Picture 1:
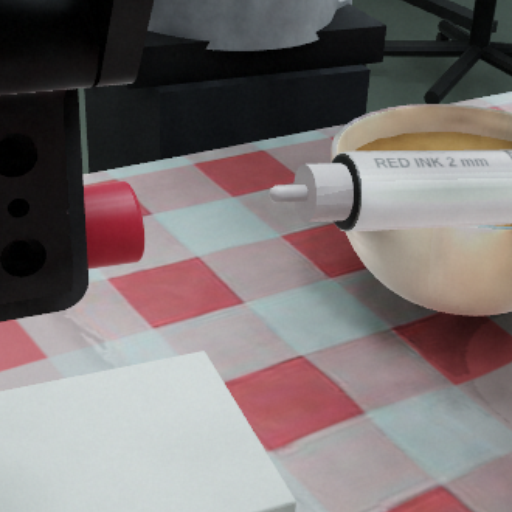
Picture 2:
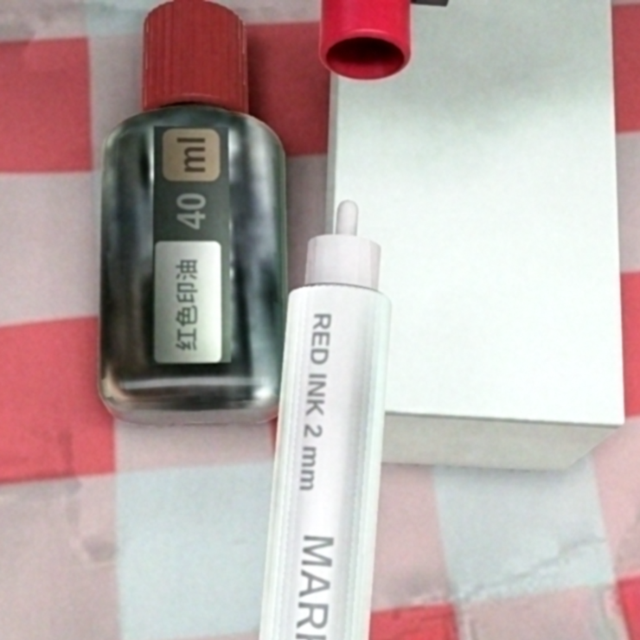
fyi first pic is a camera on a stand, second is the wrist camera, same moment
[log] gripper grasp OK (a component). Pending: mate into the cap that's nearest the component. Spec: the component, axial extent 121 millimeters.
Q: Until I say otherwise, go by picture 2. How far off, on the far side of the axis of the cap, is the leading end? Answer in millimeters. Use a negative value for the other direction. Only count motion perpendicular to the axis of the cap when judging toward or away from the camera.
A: -2.9

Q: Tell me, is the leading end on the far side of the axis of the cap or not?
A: no

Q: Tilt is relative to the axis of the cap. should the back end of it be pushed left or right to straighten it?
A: right

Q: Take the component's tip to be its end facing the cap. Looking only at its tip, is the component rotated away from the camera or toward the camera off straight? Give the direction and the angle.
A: Toward the camera, 5°

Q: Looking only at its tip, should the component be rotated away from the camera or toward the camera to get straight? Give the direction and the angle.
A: Away from the camera, 5°
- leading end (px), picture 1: (269, 194)
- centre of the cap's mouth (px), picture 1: (132, 221)
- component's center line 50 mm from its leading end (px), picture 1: (502, 187)
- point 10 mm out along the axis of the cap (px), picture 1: (188, 213)
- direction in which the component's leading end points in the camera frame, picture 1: [-0.90, 0.09, -0.43]
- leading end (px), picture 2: (348, 200)
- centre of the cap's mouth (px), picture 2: (365, 58)
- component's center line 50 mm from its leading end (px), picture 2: (320, 547)
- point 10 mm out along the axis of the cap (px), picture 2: (364, 118)
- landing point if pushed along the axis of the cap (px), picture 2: (350, 47)
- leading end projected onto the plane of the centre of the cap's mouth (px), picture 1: (136, 213)

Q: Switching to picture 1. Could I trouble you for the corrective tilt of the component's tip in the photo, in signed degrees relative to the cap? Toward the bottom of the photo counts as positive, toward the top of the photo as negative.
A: +6°
